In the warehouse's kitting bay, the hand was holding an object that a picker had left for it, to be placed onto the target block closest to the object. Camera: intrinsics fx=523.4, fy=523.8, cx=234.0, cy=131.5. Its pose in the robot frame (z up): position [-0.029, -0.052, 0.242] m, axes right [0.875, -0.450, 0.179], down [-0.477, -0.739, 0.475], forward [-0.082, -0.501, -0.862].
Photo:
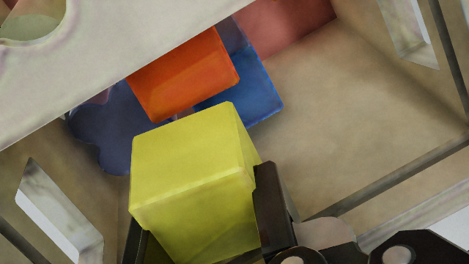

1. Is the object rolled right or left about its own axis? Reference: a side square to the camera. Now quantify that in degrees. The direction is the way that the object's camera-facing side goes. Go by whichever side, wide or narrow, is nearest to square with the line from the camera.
19° left
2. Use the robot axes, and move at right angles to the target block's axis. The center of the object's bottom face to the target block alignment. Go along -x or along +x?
+x
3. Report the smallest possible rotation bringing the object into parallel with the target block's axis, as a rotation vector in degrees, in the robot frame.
[-7, 8, 0]
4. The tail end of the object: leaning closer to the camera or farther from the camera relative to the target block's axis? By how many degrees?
9° farther
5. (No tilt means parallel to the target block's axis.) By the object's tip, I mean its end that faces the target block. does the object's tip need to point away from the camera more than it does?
yes
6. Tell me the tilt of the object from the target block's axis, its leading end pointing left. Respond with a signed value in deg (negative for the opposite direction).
-6
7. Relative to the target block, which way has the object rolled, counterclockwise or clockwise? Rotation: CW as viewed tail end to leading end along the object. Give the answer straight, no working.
Clockwise
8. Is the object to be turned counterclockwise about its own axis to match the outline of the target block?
Yes
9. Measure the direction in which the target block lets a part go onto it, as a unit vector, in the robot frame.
[0.00, 0.00, -1.00]
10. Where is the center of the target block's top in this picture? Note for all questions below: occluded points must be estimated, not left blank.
(233, 97)
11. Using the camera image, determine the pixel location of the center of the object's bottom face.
(201, 154)
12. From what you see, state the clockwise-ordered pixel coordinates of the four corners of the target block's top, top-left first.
(176, 84), (251, 43), (286, 109), (216, 147)
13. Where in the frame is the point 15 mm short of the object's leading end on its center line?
(205, 190)
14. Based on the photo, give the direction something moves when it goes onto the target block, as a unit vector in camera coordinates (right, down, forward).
[-0.18, -0.48, 0.86]
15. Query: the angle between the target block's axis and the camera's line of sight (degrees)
27
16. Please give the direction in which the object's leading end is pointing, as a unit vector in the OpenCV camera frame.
[-0.11, -0.62, 0.77]
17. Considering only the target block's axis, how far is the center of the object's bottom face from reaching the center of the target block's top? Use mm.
36.1 mm
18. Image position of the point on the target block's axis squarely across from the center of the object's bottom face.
(254, 148)
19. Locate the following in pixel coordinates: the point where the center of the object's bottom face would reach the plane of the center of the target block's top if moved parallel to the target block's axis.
(188, 101)
